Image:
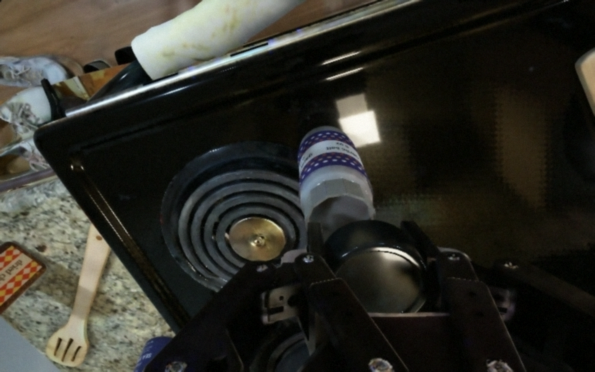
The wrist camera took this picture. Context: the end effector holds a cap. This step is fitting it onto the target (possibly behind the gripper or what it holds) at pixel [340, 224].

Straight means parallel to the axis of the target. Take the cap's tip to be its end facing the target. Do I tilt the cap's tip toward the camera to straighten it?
Yes.

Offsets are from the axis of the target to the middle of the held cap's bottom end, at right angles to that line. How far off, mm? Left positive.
-8.2 mm

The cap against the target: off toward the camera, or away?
away

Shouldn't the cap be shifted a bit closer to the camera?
Yes

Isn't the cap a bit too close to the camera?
No
